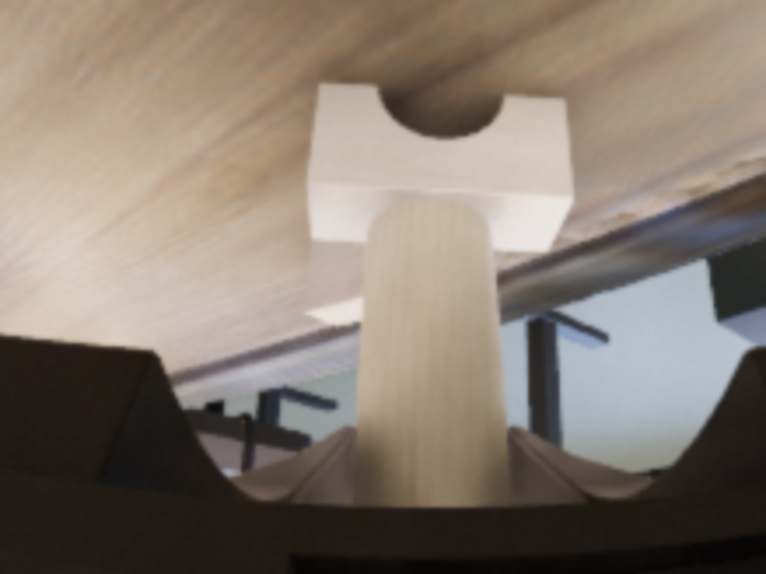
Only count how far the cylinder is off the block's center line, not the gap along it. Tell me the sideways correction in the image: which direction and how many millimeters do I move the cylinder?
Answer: Right, 1.6 mm
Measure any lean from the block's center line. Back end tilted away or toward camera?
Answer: toward
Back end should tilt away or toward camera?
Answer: away
